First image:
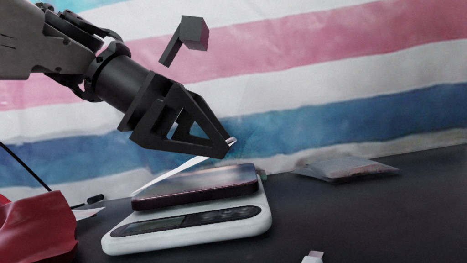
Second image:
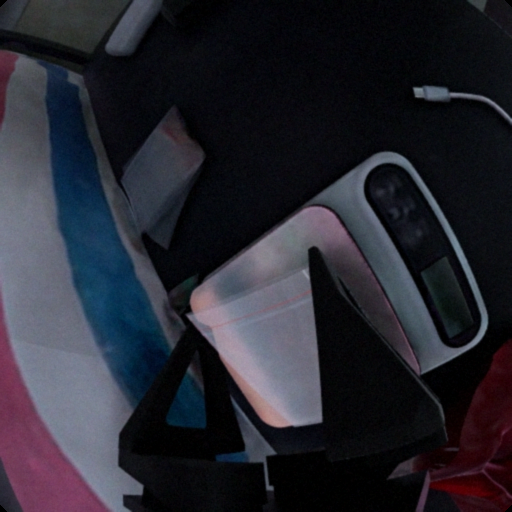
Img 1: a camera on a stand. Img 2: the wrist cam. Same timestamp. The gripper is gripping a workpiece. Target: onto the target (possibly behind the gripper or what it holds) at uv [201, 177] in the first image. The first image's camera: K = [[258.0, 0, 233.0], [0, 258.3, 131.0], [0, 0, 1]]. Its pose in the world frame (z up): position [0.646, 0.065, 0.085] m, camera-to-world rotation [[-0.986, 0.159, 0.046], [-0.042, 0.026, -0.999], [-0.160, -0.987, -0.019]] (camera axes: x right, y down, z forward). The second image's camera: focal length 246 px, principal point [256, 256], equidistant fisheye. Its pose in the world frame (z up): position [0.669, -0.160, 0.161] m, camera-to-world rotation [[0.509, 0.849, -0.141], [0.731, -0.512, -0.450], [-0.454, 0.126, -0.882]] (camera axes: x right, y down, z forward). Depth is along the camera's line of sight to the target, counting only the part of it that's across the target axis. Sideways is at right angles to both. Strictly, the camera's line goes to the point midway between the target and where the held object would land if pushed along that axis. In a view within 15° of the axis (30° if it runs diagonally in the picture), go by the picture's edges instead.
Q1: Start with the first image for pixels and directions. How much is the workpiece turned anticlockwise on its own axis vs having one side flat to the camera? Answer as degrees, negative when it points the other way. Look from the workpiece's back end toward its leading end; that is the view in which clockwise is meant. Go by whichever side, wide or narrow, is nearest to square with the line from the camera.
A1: -17

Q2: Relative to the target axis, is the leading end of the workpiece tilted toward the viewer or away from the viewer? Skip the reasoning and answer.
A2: toward

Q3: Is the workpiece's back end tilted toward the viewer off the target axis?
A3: no

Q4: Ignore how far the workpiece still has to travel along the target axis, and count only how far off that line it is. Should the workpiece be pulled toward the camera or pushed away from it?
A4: pushed

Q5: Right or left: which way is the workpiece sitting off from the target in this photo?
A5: left

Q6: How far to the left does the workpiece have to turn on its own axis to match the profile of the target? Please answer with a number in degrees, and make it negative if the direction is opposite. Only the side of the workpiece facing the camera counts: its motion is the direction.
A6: -2
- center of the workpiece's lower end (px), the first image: [189, 164]
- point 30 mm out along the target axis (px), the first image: [197, 152]
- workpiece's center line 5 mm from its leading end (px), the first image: [187, 160]
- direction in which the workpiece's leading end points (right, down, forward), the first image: [0.43, 0.90, 0.01]
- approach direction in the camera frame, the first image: [0.16, 0.99, 0.02]
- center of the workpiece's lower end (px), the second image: [301, 366]
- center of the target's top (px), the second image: [292, 342]
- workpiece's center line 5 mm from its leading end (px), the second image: [300, 372]
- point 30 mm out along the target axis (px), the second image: [273, 367]
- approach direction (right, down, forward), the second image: [0.45, -0.13, 0.88]
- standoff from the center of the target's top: 18.5 mm
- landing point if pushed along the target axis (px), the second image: [311, 350]
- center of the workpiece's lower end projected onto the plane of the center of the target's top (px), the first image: [192, 180]

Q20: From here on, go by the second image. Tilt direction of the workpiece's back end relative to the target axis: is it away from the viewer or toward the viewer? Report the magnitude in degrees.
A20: away, 8 degrees
